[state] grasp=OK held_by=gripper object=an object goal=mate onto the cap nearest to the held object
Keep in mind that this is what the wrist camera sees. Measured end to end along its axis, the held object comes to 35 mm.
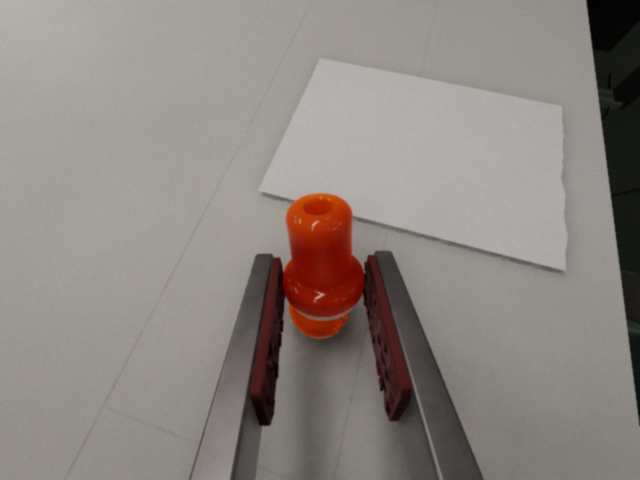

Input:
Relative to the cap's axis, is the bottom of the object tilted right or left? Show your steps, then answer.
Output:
Bottom at (324, 294)
30 mm back along its center line: (319, 222)
If it were straight, that would be at (324, 271)
The difference has a component of 5.3 px left
At about 3.97 px/mm, that's 5.3 / 3.97 = 1.3 mm
Its rear end leans asin(1.3 / 30) = 2° that way, so its bottom points right
=> Right

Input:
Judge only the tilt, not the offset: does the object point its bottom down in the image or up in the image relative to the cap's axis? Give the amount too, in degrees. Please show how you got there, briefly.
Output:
Bottom at (324, 294)
30 mm back along its center line: (319, 222)
If it were straight, that would be at (324, 271)
The difference has a component of 53.4 px up in the image
At about 3.71 px/mm, that's 53.4 / 3.71 = 14.4 mm
Its rear end leans asin(14.4 / 30) = 29° that way, so its bottom points down in the image
=> Down, 29 degrees
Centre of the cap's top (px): (319, 305)
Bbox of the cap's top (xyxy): [288, 275, 350, 337]
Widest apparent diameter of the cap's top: 63 px
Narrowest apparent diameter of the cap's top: 61 px
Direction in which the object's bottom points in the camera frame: [0.06, 0.77, 0.63]

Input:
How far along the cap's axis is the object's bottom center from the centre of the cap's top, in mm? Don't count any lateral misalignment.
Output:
Can't tell exactly from nearly end-on: probably 12 to 25 mm. A side view would settle it.
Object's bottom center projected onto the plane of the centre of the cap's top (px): (324, 304)
